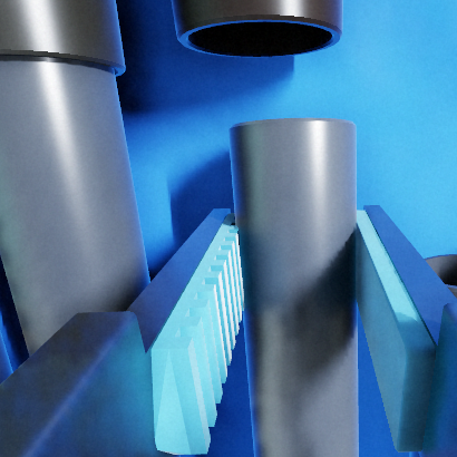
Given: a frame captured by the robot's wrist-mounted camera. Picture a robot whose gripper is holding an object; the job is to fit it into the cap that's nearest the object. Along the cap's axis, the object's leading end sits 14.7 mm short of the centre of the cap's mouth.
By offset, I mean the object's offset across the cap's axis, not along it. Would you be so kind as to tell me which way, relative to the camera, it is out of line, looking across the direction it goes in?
Away from the camera
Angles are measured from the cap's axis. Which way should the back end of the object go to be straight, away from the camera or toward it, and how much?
Away from the camera, 3.9 degrees.
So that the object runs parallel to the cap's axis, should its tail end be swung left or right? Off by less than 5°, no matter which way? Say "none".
none
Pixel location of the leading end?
(292, 125)
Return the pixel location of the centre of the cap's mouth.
(261, 40)
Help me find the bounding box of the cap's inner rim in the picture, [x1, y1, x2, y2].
[187, 19, 332, 56]
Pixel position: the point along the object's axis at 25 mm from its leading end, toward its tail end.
(297, 249)
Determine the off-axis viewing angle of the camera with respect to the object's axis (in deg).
84.0°
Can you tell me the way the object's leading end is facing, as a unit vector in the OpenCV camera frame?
[-0.03, -0.97, -0.22]
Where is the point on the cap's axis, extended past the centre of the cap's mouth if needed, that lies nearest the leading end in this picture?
(267, 126)
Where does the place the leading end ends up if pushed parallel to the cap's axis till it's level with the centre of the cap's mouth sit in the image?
(288, 42)
